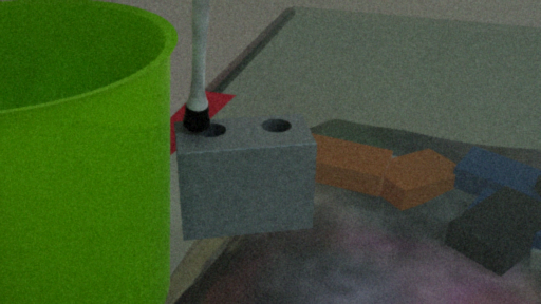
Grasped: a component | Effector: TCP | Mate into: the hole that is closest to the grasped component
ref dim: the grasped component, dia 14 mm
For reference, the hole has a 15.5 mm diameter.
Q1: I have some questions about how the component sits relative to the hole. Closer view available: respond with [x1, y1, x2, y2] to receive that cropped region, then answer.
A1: [110, 20, 260, 170]
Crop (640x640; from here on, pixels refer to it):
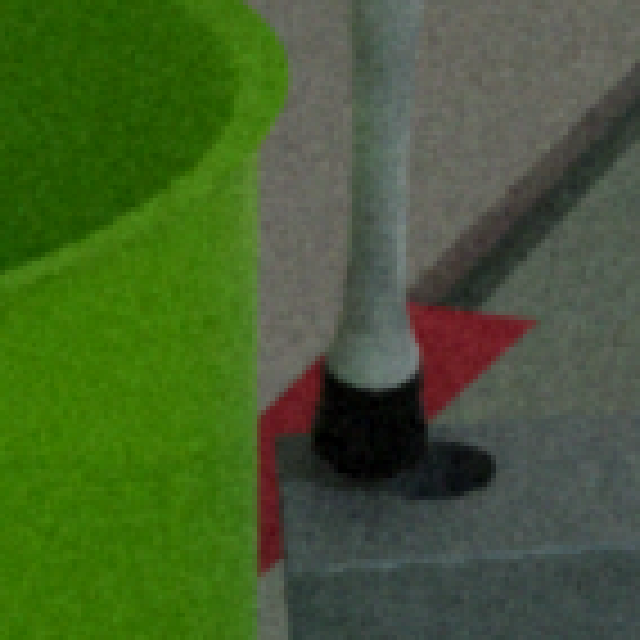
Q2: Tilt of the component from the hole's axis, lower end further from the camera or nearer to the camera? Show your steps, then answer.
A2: If it were straight, the component would be seen about 63° from end-on
It's seen about 49° from end-on
Its top leans 63 - 49 = 14° nearer to the camera, so its lower end points further from the camera
So: further
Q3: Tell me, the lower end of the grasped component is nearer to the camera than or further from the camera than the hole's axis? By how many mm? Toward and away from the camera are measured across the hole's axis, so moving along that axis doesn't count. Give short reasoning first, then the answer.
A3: Lower end at [369, 444], hole at [431, 469]
Gap along the axis ≈ 3.0 mm
Pushed straight in, it lands at [370, 467]
Its miss has a component of 5.5 px further from the camera
Scale that way ≈ 3.79 px/mm
Offset = 5.5 / 3.79 = 1.5 mm
So: 1.5 mm further
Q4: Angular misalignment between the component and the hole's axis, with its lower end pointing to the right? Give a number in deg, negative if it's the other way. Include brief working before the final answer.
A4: Lower end at [369, 444]
50 mm back along its center line: [382, 88]
If it were straight, that would be at [347, 38]
The difference has a component of 33.5 px to the right
At about 9.28 px/mm, that's 33.5 / 9.28 = 3.6 mm
Its top leans asin(3.6 / 50) = 4° that way, so its lower end points to the left
So: -4
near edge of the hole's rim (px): [433, 500]
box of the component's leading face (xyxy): [310, 407, 428, 483]
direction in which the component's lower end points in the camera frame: [-0.11, 0.73, 0.68]
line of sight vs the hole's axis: 63°
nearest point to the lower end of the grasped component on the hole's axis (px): [430, 447]
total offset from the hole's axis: 7.4 mm
